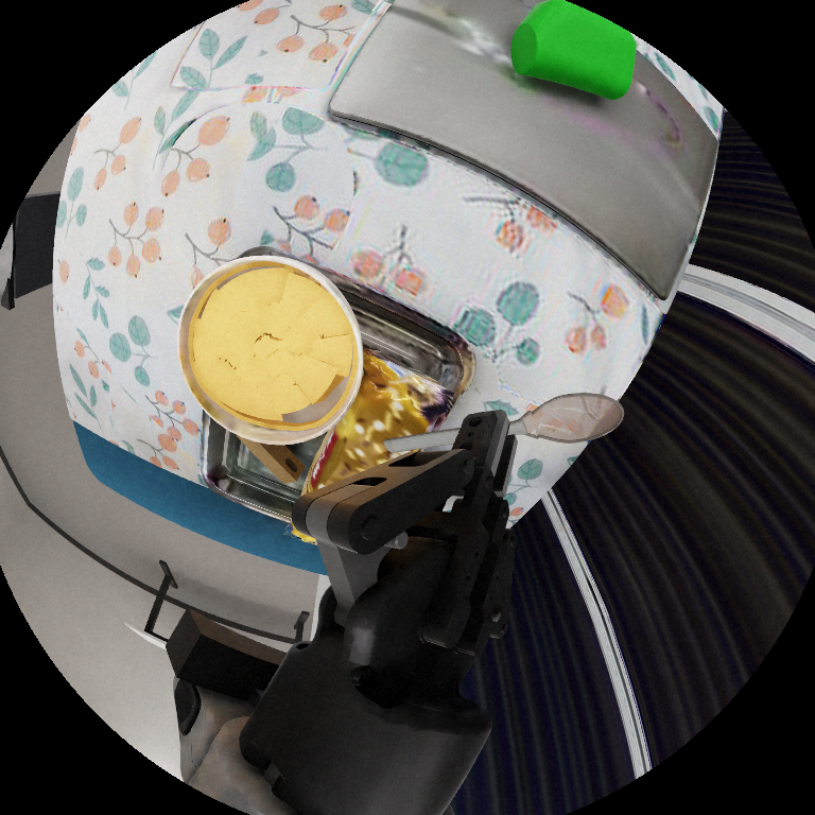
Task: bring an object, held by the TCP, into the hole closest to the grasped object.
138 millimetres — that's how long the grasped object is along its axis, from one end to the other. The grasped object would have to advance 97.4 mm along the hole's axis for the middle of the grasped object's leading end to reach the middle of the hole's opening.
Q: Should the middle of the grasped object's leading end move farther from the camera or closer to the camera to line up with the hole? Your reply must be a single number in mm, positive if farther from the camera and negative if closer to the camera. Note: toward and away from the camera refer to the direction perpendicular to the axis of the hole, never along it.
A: -1
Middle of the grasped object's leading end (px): (386, 446)

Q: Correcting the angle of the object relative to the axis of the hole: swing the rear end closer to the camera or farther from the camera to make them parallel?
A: Farther

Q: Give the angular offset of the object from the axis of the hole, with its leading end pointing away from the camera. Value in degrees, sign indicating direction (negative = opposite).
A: 7
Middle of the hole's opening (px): (291, 465)
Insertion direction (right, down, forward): [-0.85, 0.26, 0.46]
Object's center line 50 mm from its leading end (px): (457, 437)
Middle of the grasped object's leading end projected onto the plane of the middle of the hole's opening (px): (292, 467)
